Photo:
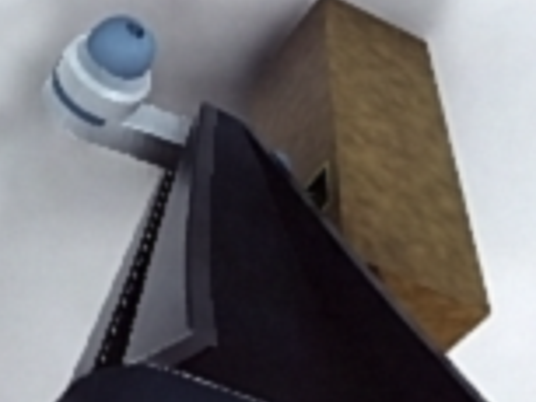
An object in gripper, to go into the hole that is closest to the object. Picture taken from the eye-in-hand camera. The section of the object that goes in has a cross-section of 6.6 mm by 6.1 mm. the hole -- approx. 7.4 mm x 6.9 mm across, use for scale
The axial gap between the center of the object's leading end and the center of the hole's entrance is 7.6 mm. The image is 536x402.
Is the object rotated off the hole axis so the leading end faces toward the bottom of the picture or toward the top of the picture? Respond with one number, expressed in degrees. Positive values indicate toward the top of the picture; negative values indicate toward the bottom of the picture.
1
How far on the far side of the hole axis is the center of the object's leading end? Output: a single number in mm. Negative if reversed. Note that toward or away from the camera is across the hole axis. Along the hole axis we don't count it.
-2
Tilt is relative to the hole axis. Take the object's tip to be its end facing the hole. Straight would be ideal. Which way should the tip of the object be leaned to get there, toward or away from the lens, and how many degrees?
Toward the lens, 3°
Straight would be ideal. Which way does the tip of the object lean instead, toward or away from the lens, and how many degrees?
Away from the lens, 3°
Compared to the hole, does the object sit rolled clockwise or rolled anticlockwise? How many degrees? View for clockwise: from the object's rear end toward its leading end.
Hard to tell from this view: somewhere between 3 degrees clockwise and 35 degrees anticlockwise. I'd look again from closer, or from another side.
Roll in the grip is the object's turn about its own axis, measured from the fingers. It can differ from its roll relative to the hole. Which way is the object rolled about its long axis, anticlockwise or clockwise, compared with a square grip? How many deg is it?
Unclear from this view: probably between 9 degrees clockwise and 29 degrees anticlockwise. I'd look again from closer, or from another side.
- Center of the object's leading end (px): (281, 182)
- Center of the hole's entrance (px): (316, 195)
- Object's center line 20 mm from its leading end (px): (174, 139)
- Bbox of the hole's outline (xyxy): [304, 165, 328, 226]
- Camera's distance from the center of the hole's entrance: 15.4 cm
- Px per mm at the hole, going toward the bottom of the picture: 6.3
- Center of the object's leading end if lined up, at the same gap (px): (277, 179)
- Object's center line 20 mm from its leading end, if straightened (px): (173, 137)
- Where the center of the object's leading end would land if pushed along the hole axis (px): (320, 199)
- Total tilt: 3 degrees
